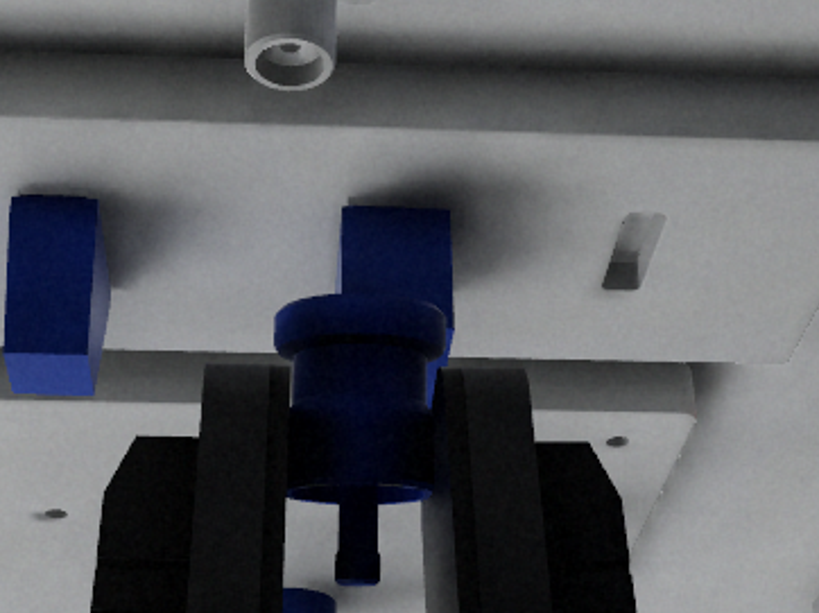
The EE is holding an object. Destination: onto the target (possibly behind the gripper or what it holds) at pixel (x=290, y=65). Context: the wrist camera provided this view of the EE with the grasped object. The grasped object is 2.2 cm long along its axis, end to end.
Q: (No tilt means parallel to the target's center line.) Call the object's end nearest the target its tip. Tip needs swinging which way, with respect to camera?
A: Away from the camera.
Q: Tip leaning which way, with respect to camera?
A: Toward the camera.
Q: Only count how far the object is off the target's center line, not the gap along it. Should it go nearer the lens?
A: Yes
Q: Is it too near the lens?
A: No
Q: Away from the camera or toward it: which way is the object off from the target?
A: away
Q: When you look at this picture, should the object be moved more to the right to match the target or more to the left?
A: left
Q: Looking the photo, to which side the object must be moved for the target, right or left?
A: Left
